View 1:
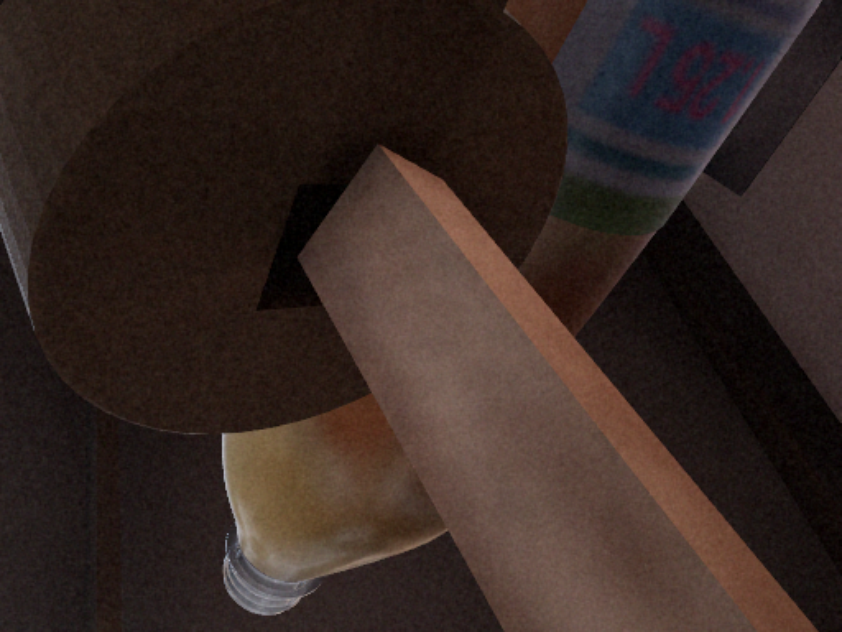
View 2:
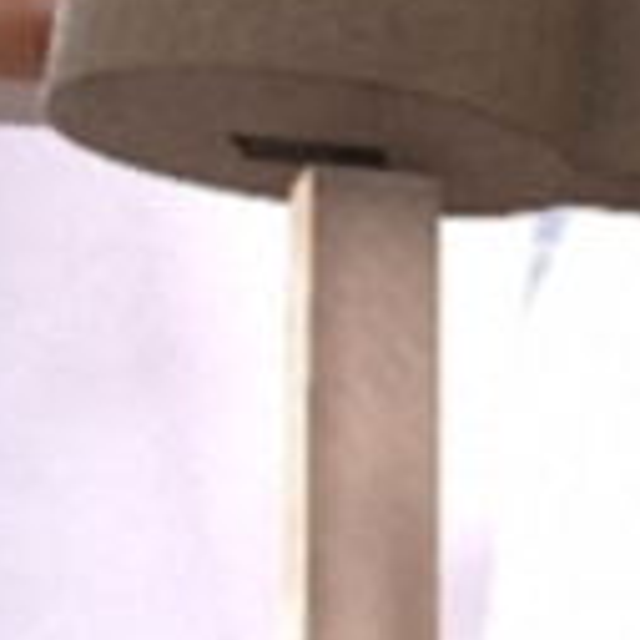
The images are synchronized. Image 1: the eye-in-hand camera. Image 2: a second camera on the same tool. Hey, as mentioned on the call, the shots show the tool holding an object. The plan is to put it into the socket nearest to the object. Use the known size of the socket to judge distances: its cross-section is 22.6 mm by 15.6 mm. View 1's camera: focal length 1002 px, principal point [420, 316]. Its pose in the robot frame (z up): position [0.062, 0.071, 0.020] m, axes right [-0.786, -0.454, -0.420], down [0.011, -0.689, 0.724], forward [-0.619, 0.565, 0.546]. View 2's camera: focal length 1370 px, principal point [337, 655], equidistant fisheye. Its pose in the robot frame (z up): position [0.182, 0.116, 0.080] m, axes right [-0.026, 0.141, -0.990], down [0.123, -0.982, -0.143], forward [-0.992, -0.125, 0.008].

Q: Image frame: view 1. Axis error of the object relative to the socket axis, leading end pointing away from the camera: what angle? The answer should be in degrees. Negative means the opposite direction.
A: 11
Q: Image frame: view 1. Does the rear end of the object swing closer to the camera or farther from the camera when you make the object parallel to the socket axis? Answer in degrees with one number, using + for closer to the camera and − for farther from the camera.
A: -11
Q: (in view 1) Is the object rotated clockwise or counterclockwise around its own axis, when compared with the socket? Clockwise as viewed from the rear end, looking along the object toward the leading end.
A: clockwise
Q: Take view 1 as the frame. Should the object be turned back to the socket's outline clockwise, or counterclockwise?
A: counterclockwise
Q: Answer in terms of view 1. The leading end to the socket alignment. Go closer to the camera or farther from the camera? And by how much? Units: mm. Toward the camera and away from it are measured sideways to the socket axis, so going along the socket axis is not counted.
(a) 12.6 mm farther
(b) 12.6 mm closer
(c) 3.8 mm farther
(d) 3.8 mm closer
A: c
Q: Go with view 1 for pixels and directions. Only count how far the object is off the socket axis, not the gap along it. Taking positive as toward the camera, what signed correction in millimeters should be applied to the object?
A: -3.8 mm
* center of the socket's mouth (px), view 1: [326, 248]
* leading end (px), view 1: [370, 218]
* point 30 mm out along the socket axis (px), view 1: [424, 406]
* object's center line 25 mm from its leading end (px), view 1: [445, 327]
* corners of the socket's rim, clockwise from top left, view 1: [299, 183], [400, 183], [350, 303], [255, 310]
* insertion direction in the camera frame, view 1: [-0.45, -0.69, 0.56]
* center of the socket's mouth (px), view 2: [312, 154]
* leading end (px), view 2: [364, 183]
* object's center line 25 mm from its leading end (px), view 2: [363, 347]
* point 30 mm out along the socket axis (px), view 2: [283, 354]
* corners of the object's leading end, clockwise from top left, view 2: [311, 162], [439, 177], [413, 204], [291, 191]
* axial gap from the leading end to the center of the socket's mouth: 3.0 mm
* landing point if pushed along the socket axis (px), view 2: [367, 164]
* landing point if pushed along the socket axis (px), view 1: [361, 204]
